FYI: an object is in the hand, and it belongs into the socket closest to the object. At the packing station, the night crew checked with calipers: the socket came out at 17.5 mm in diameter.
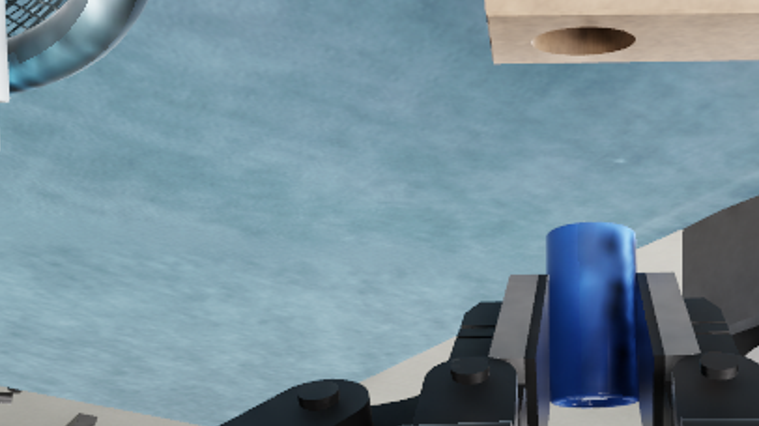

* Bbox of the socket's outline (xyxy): [531, 26, 635, 55]
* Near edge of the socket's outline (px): (583, 26)
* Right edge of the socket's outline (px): (635, 40)
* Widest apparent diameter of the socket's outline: 104 px
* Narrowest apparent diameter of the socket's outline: 28 px
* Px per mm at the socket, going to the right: 6.0
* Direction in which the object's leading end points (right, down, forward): [-0.03, -0.97, 0.24]
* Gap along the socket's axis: 31.8 mm
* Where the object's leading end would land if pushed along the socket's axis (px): (584, 58)
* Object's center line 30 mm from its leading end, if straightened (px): (595, 401)

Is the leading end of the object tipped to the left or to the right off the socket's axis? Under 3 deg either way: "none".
none

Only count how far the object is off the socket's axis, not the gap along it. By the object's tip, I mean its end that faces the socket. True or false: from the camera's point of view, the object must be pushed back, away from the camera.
False

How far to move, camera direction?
10.7 mm toward the camera.

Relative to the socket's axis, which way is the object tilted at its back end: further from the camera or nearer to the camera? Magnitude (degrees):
Nearer, 15 deg

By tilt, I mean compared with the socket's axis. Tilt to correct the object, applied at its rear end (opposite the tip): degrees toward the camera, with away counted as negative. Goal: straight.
-15°
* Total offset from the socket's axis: 10.7 mm
